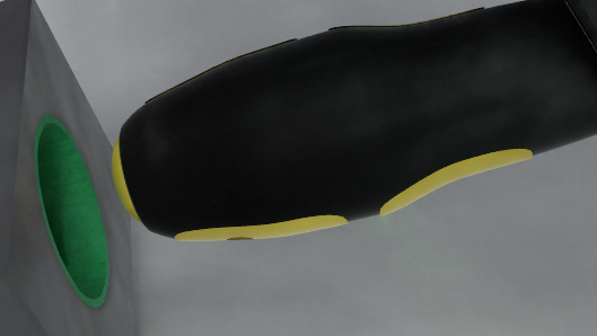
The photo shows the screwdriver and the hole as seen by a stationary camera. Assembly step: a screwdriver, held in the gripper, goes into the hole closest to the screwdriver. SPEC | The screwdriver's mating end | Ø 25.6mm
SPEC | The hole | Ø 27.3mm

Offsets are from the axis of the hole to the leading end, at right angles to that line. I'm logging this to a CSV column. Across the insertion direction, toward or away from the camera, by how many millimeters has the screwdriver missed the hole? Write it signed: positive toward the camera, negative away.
1
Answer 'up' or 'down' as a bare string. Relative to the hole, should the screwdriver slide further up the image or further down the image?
down
